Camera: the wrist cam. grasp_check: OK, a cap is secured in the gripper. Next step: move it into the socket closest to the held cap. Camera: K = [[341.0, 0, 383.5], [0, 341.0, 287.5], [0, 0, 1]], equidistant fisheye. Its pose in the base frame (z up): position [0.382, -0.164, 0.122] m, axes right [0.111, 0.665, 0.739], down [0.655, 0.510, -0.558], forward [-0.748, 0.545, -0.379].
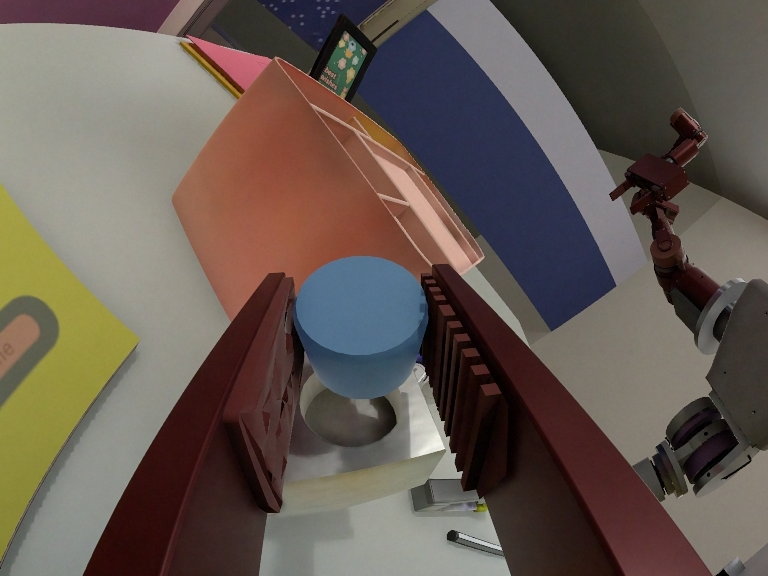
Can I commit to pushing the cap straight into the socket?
Not yet. Tilt the cap's back end 4° right and 6° away from the camera, pivoting on its leading end. Move the cap 2.7 mm left and 4.6 mm towards the camera. Then guide it straight in.
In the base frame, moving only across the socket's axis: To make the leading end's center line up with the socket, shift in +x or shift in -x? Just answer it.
+x
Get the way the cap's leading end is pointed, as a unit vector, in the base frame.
[-0.10, 0.73, -0.67]
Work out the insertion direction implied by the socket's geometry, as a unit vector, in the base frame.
[0.00, 0.68, -0.73]
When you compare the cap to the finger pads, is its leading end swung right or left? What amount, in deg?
0°
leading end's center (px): [363, 355]
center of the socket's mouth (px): [351, 400]
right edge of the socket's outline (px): [402, 402]
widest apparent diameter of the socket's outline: 103 px
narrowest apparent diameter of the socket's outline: 87 px
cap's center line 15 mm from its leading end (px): [361, 317]
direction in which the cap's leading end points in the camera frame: [-0.02, 0.68, 0.73]
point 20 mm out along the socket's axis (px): [351, 355]
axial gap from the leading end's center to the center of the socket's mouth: 14.7 mm
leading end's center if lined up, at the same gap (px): [351, 369]
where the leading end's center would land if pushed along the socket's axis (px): [361, 386]
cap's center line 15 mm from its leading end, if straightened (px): [366, 312]
